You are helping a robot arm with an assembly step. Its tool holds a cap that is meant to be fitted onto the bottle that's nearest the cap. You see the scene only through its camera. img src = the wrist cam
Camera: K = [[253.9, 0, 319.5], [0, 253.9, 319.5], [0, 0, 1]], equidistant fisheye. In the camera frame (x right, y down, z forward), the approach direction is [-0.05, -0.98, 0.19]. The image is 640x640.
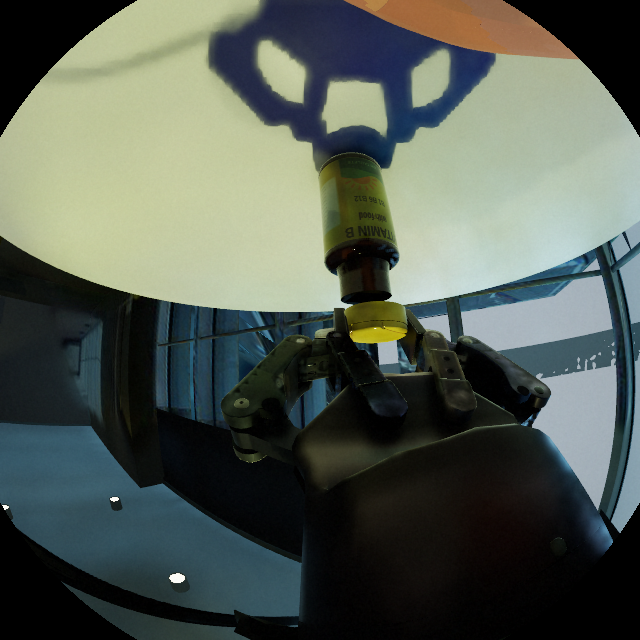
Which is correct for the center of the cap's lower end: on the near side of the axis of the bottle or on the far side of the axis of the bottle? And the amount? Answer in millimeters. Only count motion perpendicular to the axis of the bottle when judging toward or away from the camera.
Hard to tell from this view: somewhere between 2 mm to the far side and 12 mm to the far side. I'd look again from closer, or from another side.
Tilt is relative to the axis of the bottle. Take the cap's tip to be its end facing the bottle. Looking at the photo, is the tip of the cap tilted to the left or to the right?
To the right.
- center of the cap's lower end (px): (374, 311)
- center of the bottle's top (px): (366, 298)
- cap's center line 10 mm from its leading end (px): (375, 326)
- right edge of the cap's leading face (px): (405, 309)
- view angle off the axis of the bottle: 75 degrees
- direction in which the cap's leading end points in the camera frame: [0.00, -0.96, 0.27]
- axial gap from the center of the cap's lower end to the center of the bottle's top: 8 mm
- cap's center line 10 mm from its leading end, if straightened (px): (376, 327)
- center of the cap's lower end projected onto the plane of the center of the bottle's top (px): (373, 300)
